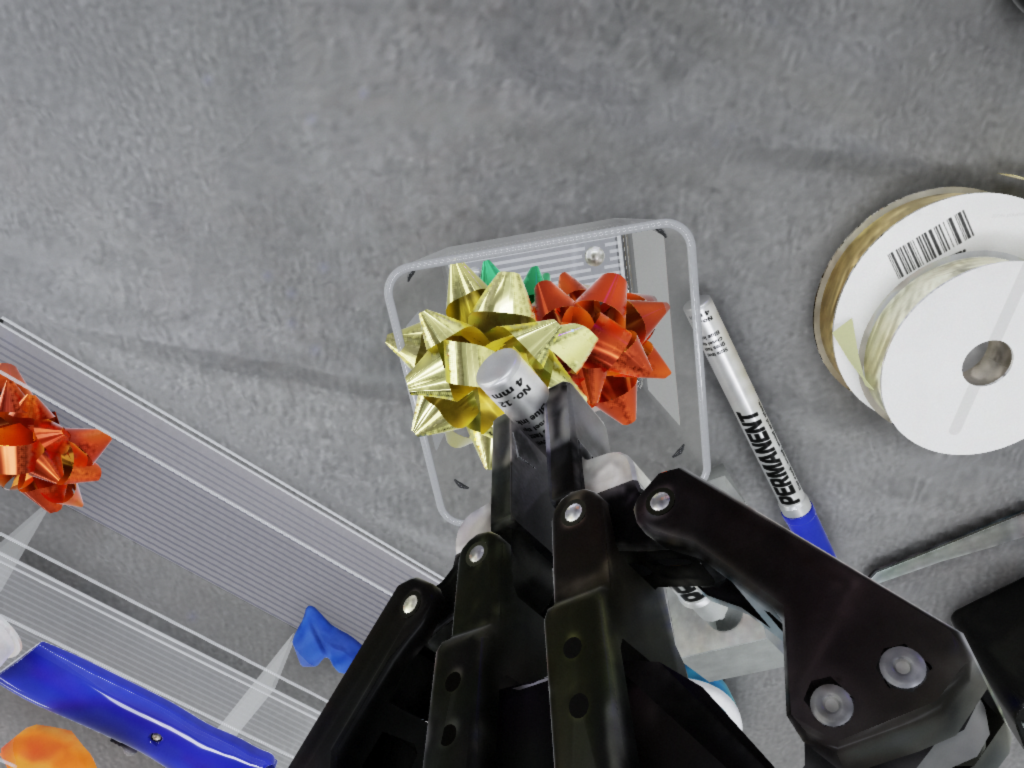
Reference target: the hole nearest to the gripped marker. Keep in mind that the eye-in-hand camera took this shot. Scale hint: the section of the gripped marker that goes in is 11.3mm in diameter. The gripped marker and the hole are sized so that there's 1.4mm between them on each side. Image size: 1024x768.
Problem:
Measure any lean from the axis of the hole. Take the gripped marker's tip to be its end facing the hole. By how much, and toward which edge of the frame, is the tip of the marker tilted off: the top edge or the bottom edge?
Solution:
7° toward the bottom edge
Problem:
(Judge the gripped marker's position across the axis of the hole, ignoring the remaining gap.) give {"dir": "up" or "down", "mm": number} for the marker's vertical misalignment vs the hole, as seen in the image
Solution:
{"dir": "down", "mm": 3.7}
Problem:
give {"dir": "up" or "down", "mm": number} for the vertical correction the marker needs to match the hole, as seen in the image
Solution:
{"dir": "up", "mm": 3.7}
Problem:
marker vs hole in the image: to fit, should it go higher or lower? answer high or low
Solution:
high
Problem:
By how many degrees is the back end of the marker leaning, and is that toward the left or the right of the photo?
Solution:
2°, toward the left.
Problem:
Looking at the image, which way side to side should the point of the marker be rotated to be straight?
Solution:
Left
